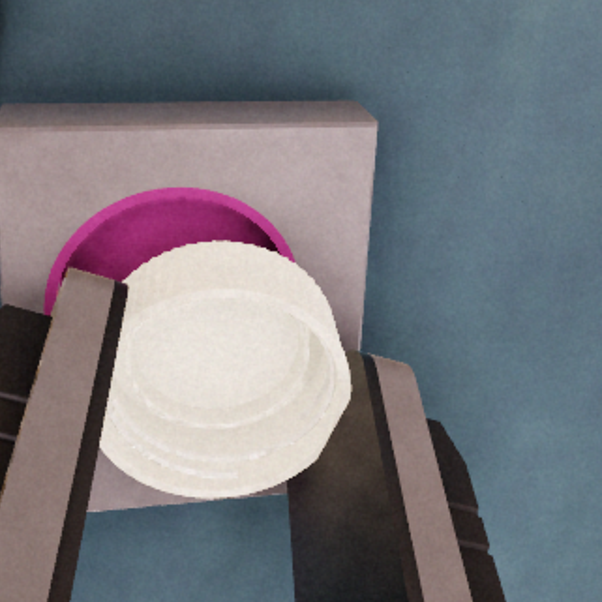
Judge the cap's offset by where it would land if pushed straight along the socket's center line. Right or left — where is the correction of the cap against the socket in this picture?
Left
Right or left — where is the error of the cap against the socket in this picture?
Right
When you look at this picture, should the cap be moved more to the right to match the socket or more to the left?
left
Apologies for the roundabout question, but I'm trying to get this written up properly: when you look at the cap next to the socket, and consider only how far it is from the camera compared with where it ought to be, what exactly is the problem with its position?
It's too far from the camera
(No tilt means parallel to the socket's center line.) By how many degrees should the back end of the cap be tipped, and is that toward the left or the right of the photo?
5°, toward the right.
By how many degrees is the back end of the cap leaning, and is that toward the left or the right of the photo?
5°, toward the left.
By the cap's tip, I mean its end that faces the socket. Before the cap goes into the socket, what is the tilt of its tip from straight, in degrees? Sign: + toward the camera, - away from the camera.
+6°
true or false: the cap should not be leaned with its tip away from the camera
false
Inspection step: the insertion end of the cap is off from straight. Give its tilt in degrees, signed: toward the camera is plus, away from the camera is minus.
6°
